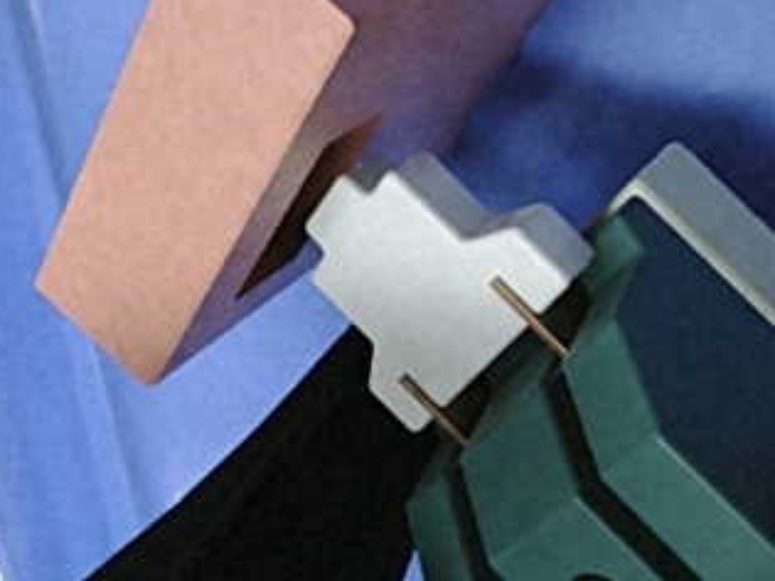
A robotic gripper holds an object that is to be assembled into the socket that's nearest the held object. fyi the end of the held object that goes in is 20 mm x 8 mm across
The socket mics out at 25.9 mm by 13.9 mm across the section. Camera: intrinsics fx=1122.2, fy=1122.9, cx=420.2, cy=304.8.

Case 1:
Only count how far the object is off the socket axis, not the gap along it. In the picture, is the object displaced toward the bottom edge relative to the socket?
No
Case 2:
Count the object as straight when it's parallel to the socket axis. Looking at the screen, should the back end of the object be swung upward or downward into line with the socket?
upward
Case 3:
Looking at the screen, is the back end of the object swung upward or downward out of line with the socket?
downward
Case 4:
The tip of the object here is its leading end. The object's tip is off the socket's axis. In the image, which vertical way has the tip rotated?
Up
